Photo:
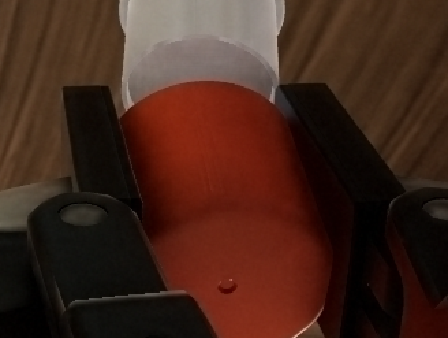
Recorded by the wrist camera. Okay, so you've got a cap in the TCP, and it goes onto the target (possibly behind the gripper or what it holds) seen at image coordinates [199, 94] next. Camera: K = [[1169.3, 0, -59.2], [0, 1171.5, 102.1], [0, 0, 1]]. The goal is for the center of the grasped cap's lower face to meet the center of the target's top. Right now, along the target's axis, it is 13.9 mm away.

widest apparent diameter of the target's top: 159 px
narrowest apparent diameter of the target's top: 114 px
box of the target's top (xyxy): [120, 35, 279, 148]
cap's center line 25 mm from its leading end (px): (226, 282)
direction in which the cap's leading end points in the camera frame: [0.04, -0.56, 0.83]
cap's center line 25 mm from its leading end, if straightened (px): (194, 302)
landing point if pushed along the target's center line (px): (197, 92)

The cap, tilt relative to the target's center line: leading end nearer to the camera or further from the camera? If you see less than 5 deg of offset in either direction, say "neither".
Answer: further

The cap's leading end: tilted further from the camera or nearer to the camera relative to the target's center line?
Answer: further

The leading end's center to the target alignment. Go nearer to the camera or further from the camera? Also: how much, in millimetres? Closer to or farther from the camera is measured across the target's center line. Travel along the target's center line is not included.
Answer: 0 mm

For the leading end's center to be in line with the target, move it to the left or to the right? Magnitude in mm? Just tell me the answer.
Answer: 0 mm

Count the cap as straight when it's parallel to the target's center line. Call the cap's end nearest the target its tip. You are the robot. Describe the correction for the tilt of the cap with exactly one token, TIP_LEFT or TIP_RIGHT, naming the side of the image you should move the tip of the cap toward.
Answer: TIP_RIGHT
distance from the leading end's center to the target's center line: 0 mm
